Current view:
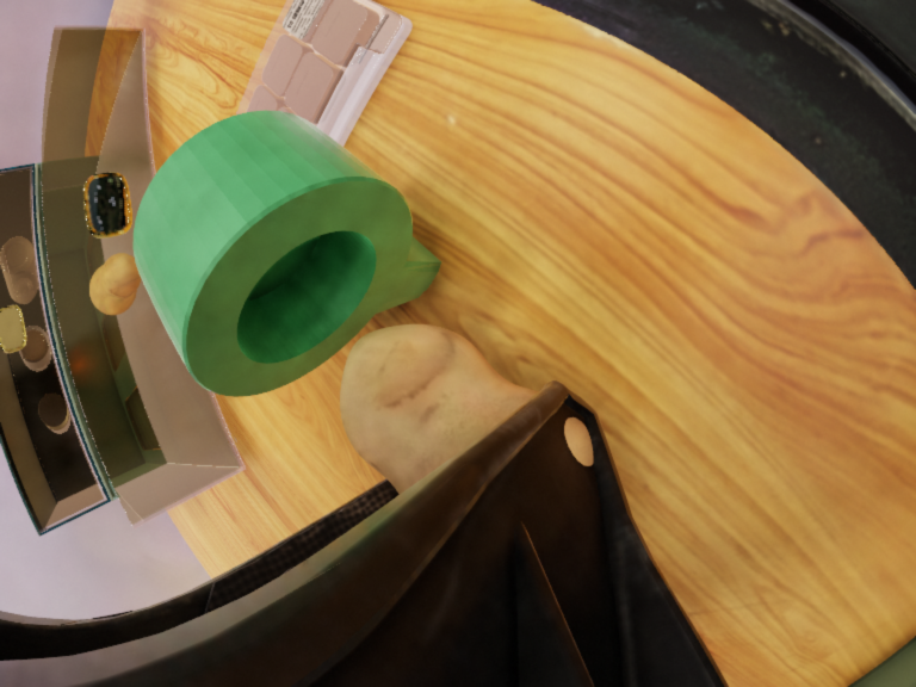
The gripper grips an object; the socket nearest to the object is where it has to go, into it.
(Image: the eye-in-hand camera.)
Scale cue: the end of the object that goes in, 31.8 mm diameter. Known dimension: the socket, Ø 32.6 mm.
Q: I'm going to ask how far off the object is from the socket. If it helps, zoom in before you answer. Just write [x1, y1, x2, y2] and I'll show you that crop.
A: [140, 150, 490, 500]
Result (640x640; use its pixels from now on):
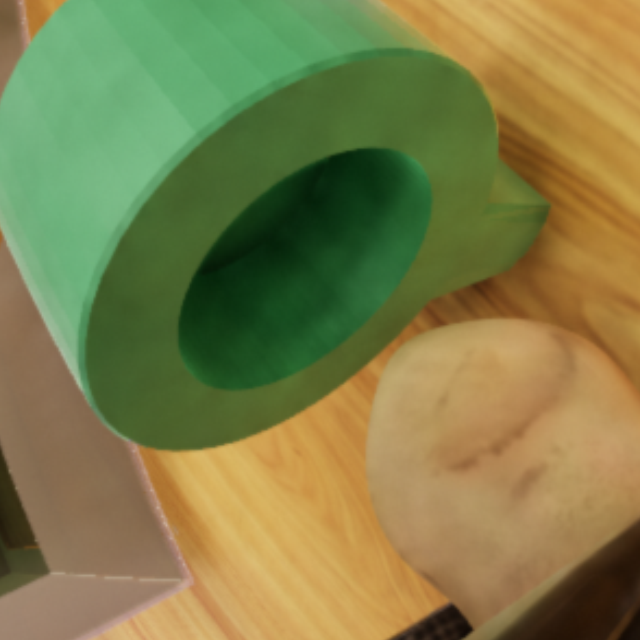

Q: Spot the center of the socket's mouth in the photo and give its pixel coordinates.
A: (312, 277)

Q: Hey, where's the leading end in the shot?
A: (402, 351)

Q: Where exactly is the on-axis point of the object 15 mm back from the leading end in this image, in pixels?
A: (489, 441)

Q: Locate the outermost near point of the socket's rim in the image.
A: (248, 205)

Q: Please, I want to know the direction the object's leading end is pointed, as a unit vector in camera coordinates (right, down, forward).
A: [-0.71, -0.67, 0.22]

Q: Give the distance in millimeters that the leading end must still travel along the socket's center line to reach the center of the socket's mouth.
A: 7.8 mm

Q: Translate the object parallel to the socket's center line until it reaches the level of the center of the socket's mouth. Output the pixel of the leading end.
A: (362, 307)

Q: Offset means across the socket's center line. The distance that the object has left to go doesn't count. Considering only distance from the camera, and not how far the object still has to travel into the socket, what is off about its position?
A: It is too far from the camera

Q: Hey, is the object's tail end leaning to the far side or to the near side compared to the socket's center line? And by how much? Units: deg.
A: 0 degrees

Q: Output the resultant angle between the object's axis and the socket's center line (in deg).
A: 1 degree
